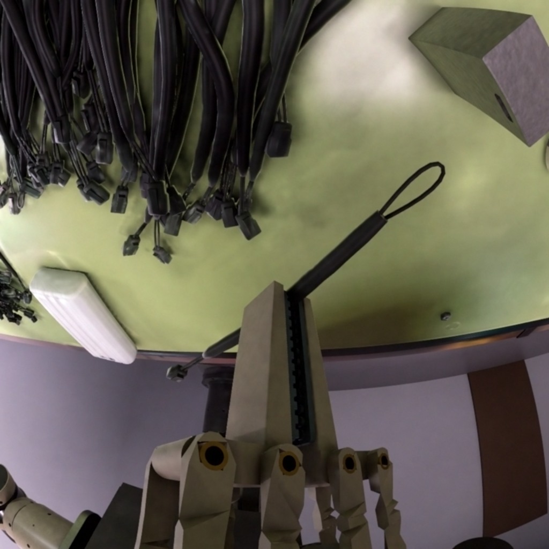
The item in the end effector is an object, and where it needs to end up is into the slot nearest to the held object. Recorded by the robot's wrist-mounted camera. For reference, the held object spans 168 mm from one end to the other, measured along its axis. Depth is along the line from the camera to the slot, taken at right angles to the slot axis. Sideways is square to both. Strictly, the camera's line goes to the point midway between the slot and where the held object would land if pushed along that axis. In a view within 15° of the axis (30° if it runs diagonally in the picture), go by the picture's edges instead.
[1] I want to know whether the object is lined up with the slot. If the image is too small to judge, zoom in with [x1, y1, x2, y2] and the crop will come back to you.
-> [319, 10, 549, 240]
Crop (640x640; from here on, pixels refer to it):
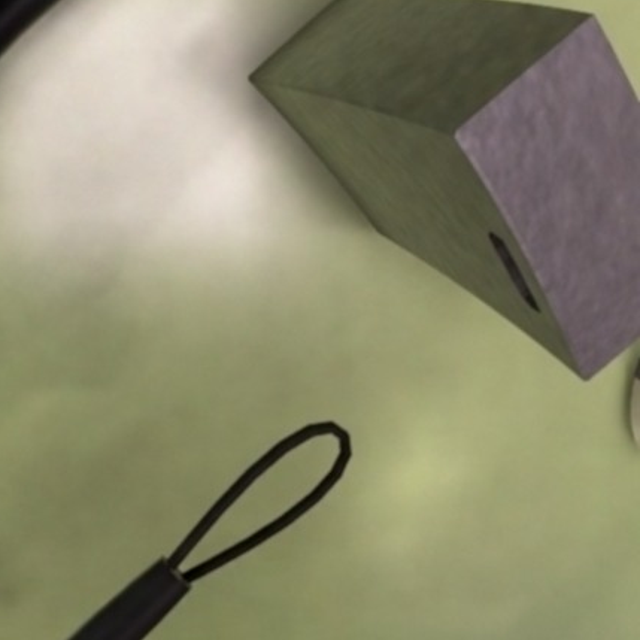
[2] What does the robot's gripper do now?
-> Tilt the object's tail end 9.6° away from the camera, pivoting on its leading end. Shift the object 1.6 mm up in the image and 3.7 mm away from the camera. Then guide it straight in.
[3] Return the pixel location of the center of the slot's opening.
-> (513, 271)
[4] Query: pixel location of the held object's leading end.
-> (348, 431)
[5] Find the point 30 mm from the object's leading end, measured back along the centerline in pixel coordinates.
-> (145, 597)
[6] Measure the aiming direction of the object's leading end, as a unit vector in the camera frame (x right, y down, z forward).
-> [0.65, -0.55, -0.52]
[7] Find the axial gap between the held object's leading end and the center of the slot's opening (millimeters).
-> 28.4 mm
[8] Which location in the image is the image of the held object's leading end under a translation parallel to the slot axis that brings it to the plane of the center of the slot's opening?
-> (530, 278)
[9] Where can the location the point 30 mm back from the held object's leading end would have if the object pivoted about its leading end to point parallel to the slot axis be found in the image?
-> (151, 589)
